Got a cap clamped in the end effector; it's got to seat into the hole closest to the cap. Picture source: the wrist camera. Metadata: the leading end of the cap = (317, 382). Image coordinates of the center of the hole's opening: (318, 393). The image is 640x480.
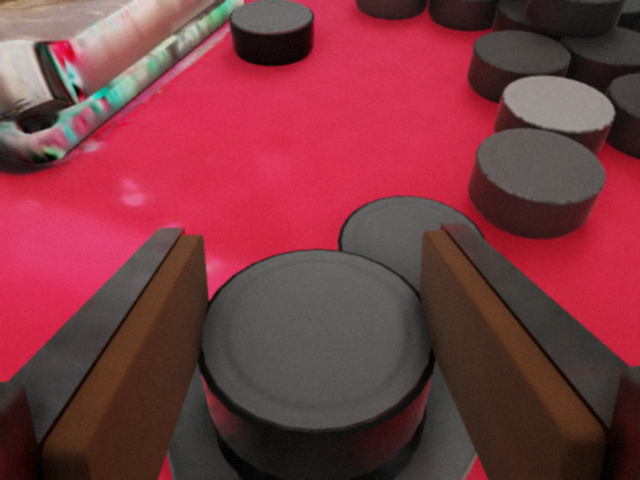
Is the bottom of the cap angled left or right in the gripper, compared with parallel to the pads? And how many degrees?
0°
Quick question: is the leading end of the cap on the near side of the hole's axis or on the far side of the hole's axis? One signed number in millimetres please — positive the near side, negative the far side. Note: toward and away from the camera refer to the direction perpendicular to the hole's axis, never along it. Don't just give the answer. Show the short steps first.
Bottom at (317, 382), hole at (318, 393)
Gap along the axis ≈ 3.2 mm
Pushed straight in, it lands at (317, 392)
Its miss has a component of 0.9 px to the far side
Scale that way ≈ 5.48 px/mm
Offset = 0.9 / 5.48 = 0.2 mm
So: -0.2
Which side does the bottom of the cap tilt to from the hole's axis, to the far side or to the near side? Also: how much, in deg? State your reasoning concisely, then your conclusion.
Bottom at (317, 382)
10 mm back along its center line: (316, 342)
If it were straight, that would be at (317, 347)
The difference has a component of 4.3 px to the far side
At about 5.67 px/mm, that's 4.3 / 5.67 = 0.8 mm
Its rear end leans asin(0.8 / 10) = 5° that way, so its bottom points to the near side
So: 5° to the near side
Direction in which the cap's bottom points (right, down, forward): [0.00, 0.76, 0.65]
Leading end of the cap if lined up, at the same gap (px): (318, 383)
